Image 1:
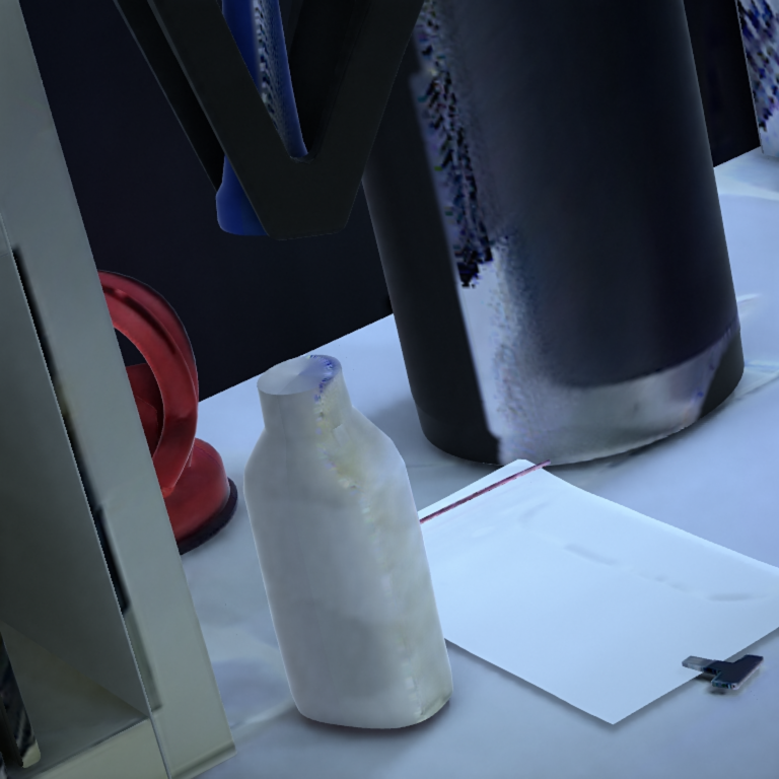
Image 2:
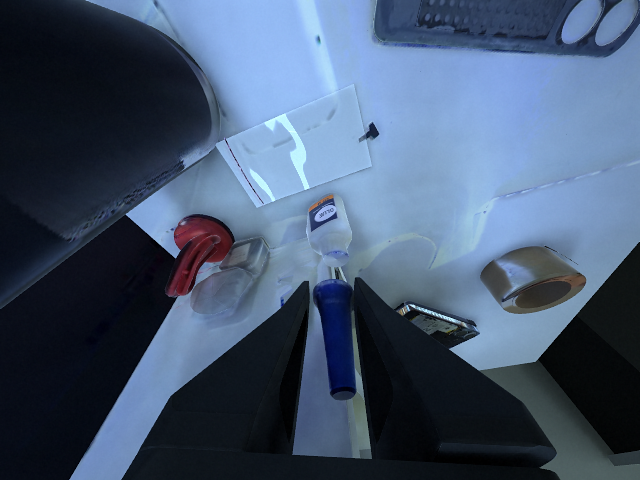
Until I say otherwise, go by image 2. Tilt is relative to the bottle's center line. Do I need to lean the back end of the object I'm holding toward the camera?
No.
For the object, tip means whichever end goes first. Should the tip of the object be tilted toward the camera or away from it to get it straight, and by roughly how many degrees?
Toward the camera, 6°
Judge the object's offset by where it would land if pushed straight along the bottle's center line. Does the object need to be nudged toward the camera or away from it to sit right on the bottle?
Away from it
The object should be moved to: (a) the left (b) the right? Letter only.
b
